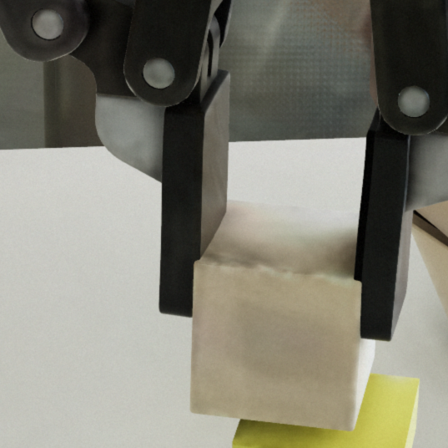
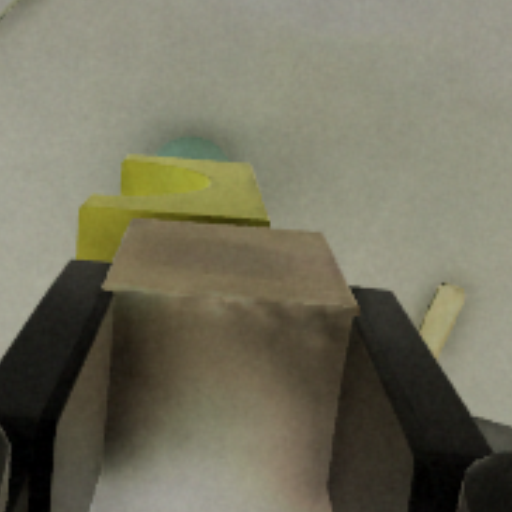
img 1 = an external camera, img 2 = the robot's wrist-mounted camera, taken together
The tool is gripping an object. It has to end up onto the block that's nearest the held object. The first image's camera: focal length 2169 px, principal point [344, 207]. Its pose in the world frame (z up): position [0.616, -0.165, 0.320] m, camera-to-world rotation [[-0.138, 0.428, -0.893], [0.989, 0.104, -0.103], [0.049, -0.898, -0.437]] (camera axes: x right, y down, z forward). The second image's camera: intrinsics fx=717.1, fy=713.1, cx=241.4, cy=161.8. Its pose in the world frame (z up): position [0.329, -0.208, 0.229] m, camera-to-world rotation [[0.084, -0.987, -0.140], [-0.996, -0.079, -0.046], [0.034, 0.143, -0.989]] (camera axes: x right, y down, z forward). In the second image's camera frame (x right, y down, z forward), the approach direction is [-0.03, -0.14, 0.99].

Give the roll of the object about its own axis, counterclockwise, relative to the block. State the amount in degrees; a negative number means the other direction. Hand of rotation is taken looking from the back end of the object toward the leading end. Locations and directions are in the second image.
0
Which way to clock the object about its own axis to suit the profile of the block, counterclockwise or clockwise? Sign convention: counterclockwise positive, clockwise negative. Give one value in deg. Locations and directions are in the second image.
0
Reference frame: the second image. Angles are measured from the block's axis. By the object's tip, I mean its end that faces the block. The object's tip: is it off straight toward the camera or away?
Toward, by 3°.
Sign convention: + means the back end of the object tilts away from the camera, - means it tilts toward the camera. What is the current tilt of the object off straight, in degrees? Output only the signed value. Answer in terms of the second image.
+3
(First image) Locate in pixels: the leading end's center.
[284, 385]
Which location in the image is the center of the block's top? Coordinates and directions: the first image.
[328, 409]
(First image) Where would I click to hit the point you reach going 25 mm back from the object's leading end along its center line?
[290, 255]
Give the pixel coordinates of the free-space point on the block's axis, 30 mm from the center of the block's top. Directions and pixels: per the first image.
[336, 257]
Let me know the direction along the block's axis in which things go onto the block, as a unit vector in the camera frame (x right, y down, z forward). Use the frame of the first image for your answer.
[-0.05, 0.90, 0.44]
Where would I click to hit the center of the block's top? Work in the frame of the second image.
[168, 304]
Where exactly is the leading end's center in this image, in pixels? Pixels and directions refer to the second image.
[220, 314]
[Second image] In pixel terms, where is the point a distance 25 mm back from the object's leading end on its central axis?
[220, 400]
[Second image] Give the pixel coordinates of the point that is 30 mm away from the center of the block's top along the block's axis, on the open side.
[151, 393]
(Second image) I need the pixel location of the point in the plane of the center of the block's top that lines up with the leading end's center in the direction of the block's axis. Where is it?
[220, 304]
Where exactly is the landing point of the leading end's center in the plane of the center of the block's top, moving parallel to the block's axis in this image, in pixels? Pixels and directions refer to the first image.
[283, 405]
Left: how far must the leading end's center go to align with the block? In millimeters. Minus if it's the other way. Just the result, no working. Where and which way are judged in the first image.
-7.9
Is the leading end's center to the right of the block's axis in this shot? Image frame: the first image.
no
